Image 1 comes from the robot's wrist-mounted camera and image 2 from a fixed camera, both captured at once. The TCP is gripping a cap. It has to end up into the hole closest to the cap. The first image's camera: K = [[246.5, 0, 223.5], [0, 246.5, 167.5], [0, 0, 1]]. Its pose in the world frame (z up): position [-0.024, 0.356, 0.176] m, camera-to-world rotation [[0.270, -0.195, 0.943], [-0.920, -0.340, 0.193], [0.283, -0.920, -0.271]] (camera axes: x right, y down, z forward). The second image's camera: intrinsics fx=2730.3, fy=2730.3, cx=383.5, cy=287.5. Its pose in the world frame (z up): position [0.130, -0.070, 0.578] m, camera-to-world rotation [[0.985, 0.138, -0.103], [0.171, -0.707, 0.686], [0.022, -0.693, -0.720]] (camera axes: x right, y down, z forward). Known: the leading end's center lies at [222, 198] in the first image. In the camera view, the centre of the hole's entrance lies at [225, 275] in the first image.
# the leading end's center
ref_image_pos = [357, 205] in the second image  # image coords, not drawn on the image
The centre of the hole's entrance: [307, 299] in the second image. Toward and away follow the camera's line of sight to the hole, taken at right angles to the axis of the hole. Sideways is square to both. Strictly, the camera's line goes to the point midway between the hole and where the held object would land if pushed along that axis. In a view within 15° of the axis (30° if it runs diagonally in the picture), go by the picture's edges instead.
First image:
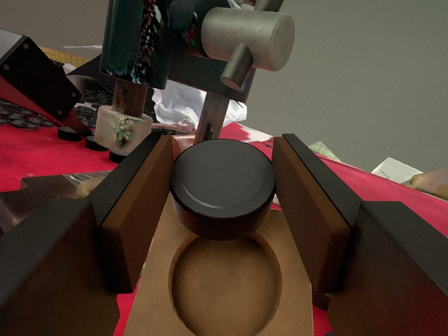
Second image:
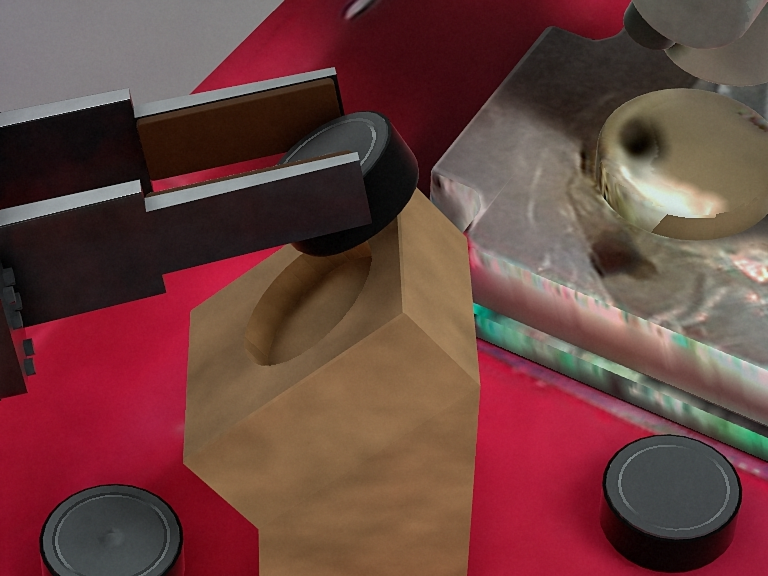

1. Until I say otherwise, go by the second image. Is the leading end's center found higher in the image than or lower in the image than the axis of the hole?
higher
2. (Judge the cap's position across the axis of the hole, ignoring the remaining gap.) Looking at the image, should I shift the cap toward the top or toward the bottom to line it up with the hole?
Shift it toward the bottom of the image.
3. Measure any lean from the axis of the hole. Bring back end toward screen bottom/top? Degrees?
Toward screen bottom, 8°
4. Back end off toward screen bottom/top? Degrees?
Toward screen top, 8°
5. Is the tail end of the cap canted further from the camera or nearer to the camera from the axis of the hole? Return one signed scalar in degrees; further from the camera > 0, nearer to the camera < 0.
-2
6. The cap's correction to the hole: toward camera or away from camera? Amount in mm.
Away from camera, 5.2 mm.
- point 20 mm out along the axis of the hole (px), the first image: [228, 260]
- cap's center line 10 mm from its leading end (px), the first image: [222, 180]
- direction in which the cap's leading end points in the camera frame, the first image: [-0.02, 0.68, 0.74]
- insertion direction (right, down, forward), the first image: [-0.04, 0.56, 0.82]
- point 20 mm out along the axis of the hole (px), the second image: [250, 245]
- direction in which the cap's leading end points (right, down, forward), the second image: [0.52, 0.70, 0.49]
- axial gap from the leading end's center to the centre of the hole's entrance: 10.1 mm
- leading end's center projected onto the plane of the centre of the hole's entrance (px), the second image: [385, 233]
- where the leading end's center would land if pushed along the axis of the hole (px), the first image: [221, 210]
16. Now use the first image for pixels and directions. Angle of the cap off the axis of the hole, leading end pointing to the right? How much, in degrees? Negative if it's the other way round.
2
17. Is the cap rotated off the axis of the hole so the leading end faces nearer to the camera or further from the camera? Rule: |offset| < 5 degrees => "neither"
nearer
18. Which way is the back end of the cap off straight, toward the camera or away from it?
Away from the camera, by 8°.
